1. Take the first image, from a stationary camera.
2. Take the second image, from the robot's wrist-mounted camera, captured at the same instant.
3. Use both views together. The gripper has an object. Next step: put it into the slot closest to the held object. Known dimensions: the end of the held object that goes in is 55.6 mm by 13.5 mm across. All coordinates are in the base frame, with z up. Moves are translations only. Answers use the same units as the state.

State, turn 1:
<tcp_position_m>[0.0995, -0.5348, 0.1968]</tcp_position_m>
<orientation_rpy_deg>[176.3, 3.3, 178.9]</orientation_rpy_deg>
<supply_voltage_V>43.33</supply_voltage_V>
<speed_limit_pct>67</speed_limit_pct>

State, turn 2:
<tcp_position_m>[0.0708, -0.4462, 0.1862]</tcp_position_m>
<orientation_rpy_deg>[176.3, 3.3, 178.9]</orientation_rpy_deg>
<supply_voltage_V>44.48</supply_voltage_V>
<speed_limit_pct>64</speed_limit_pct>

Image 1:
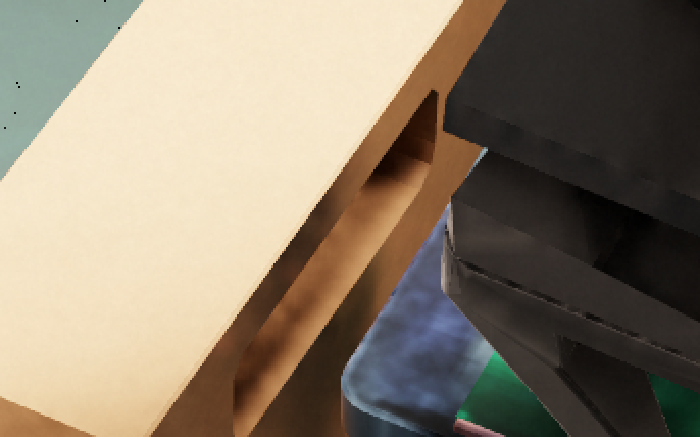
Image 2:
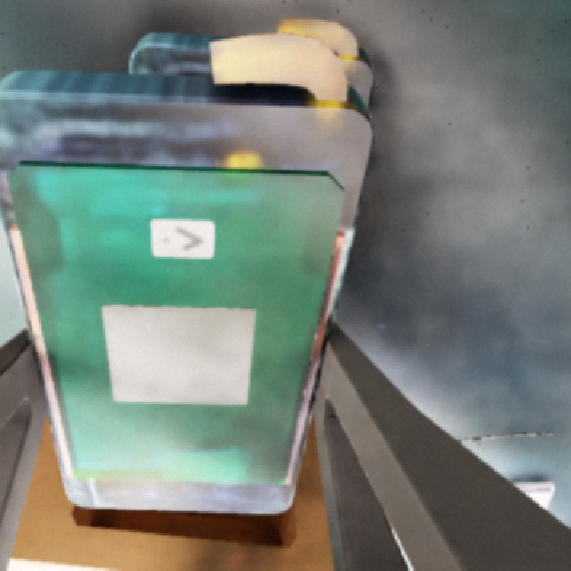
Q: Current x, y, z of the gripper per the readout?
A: [0.0708, -0.4462, 0.1862]
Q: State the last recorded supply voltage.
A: 44.48 V
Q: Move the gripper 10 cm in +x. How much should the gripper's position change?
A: [0.1000, 0.0000, 0.0000]
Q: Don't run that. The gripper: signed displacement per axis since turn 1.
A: [-0.0287, 0.0886, -0.0106]
